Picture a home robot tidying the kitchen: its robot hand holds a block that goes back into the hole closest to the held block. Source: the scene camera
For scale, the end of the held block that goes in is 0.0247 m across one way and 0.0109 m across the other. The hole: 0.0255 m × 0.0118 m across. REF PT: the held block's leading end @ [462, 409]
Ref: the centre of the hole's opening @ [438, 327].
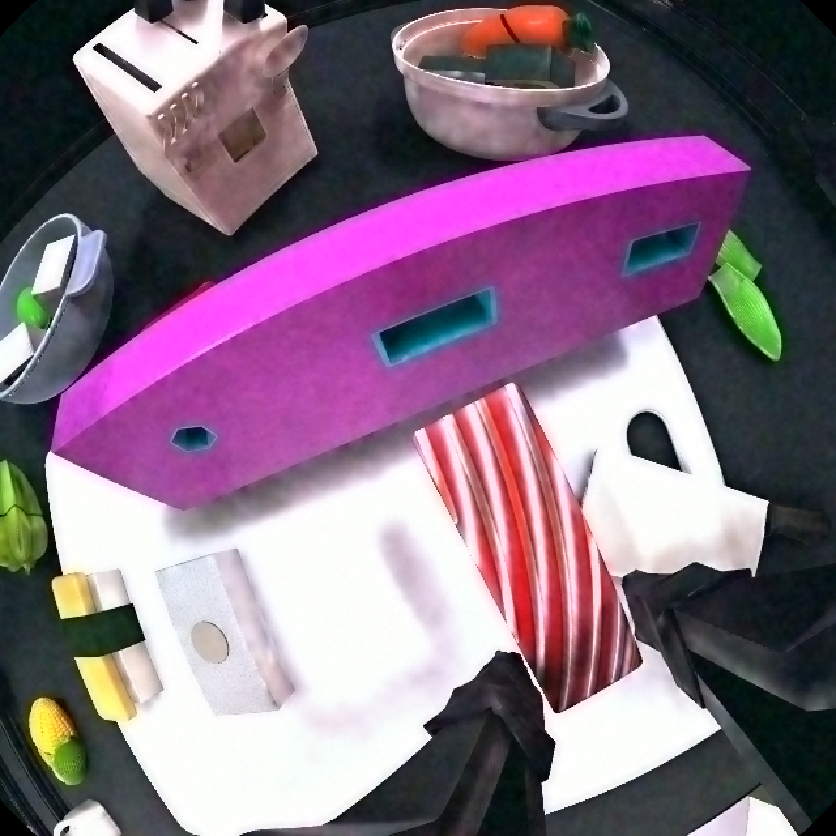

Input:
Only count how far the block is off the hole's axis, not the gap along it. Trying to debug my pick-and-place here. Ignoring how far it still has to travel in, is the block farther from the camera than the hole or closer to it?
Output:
Farther
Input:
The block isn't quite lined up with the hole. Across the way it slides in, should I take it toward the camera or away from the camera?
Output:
toward
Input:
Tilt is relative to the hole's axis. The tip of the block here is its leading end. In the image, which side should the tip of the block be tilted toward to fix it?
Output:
Right
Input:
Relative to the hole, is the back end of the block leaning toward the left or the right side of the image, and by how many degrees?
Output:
Toward the right side, 2 degrees
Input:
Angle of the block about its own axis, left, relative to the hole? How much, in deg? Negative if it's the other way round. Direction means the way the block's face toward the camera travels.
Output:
-1
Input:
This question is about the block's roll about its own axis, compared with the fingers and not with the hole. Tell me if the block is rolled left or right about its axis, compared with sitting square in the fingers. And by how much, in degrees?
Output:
Right, 9°
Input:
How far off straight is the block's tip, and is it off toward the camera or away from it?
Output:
23°, toward the camera
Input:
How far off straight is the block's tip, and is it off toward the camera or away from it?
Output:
23°, toward the camera
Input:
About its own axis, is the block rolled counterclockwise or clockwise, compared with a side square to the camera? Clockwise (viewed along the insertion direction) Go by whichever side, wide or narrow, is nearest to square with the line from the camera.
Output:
Clockwise
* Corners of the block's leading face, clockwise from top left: [408, 434], [517, 379], [507, 388], [411, 437]
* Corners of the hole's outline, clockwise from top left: [376, 334], [489, 288], [492, 323], [391, 364]
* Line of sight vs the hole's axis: 51°
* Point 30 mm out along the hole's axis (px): [496, 445]
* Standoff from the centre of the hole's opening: 16.7 mm
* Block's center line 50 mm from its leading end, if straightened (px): [561, 637]
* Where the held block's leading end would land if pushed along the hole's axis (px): [434, 351]
